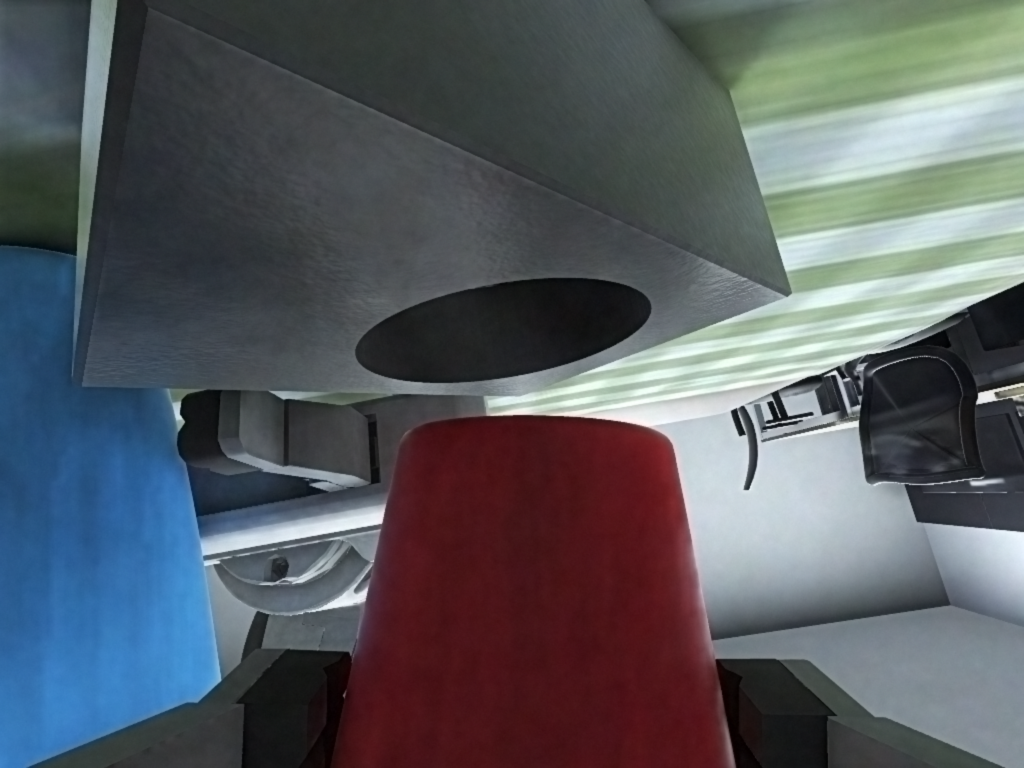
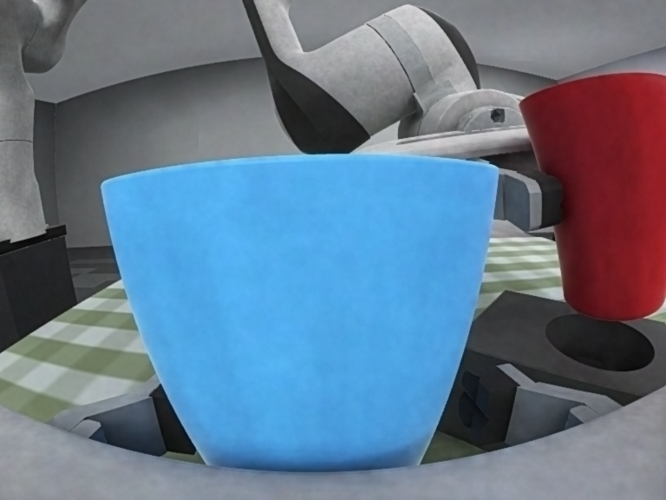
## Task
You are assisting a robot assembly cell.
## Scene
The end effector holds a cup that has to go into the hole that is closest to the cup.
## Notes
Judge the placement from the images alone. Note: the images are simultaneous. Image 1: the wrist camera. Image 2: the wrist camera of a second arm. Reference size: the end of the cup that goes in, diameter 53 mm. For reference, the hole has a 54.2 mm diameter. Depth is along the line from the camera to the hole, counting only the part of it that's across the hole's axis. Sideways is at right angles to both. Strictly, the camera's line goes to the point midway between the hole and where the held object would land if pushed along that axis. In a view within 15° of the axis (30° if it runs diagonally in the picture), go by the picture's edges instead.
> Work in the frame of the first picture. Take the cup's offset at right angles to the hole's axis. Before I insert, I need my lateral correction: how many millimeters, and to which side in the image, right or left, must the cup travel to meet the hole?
2.4 mm, left

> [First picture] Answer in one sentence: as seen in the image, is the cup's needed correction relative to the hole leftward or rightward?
Its needed correction is leftward.

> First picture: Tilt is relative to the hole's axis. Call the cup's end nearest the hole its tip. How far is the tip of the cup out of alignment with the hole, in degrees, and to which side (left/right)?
10 degrees, right

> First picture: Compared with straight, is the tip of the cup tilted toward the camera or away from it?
The tip is tilted 3° away from the camera.

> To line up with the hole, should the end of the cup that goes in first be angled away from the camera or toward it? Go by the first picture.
toward

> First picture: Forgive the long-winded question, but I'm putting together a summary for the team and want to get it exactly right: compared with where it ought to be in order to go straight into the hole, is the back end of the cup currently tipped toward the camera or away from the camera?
Toward
